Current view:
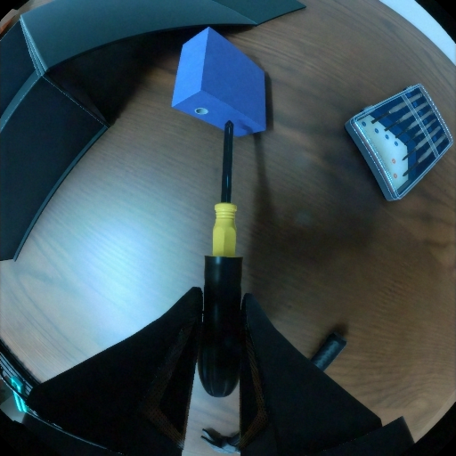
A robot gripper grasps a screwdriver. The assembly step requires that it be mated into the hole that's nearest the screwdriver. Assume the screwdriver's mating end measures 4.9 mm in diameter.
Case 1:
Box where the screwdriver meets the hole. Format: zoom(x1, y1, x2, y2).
zoom(180, 80, 290, 190)
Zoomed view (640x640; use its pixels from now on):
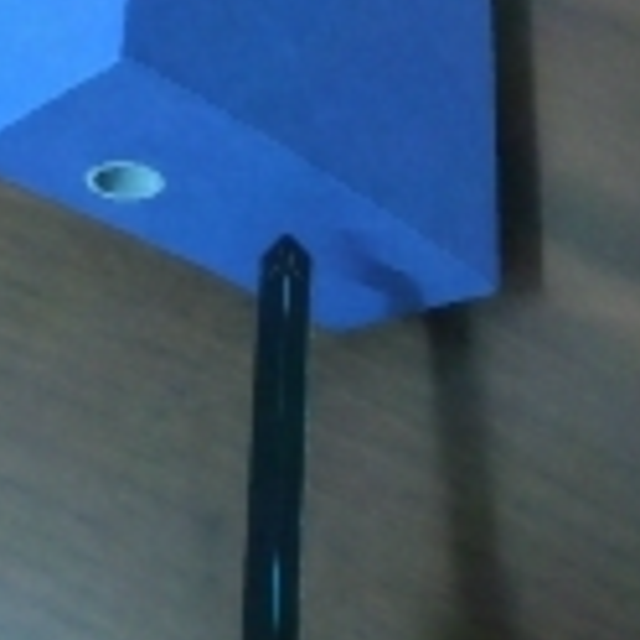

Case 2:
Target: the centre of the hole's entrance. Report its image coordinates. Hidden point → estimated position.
(124, 181)

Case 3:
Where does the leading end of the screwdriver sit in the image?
(287, 237)

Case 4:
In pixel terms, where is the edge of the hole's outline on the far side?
(125, 196)

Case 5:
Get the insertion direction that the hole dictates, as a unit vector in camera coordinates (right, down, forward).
[0.04, -1.00, -0.03]

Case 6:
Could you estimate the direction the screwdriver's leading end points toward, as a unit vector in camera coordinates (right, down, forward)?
[0.04, -0.99, 0.10]

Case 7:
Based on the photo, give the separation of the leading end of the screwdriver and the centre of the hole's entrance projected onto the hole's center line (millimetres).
4.9 mm

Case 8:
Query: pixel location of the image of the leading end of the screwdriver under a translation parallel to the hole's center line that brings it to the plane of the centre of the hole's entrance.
(289, 192)

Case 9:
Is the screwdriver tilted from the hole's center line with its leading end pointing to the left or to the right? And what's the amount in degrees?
right, 1 degree

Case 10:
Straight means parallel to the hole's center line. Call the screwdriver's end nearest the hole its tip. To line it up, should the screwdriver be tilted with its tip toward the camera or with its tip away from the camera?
Tilt it 8° with its tip toward the camera.

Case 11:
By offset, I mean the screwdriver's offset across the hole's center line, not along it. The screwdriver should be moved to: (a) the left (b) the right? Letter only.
a

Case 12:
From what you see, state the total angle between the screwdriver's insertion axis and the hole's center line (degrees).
8 degrees
